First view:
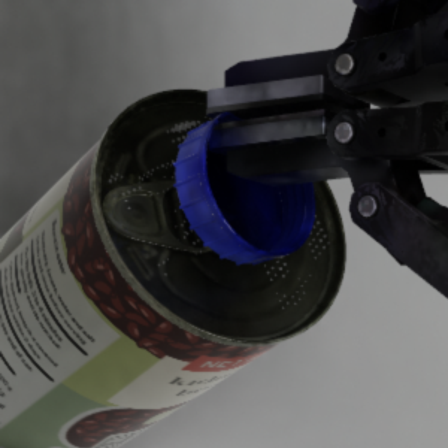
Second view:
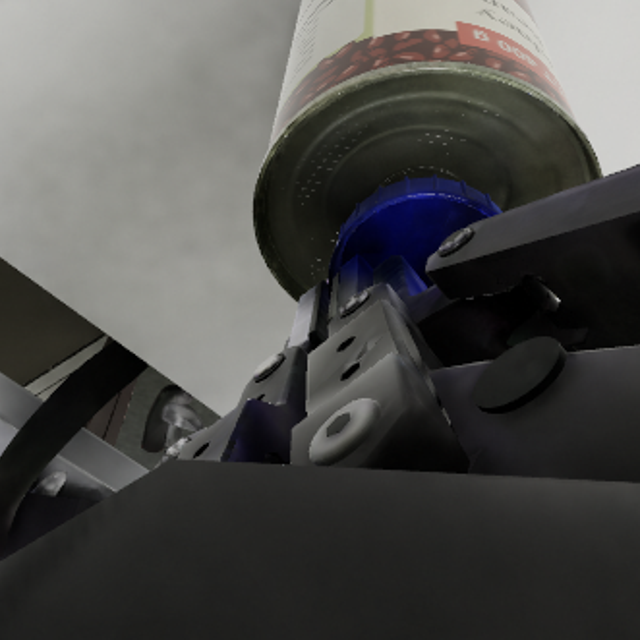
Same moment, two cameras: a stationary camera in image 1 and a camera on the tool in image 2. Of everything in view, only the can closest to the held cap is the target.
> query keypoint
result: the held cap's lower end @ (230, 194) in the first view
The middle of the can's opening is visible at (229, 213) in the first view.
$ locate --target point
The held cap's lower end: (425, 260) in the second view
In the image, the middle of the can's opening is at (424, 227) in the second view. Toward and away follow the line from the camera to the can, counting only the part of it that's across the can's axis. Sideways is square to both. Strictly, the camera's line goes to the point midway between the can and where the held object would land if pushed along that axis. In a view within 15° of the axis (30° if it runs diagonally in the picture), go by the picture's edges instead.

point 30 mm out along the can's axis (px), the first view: (291, 164)
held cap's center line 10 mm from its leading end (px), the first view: (257, 183)
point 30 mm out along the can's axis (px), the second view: (431, 327)
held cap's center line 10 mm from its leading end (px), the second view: (427, 282)
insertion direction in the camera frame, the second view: [0.08, -0.63, 0.77]
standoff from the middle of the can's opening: 6.4 mm
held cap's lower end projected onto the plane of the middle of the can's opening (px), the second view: (424, 241)
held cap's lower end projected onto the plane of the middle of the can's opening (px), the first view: (217, 204)

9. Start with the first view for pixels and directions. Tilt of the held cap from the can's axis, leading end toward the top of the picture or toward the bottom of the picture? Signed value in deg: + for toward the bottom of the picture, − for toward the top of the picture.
-13

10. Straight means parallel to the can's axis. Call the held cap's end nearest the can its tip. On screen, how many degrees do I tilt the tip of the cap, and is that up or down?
13°, down

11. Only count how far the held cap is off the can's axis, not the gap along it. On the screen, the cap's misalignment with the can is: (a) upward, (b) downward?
(a) upward

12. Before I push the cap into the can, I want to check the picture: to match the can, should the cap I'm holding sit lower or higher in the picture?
lower

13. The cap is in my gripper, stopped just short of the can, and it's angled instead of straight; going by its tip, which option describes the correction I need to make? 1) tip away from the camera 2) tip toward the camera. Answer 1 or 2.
1

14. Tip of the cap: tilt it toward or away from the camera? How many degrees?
Away, 6°
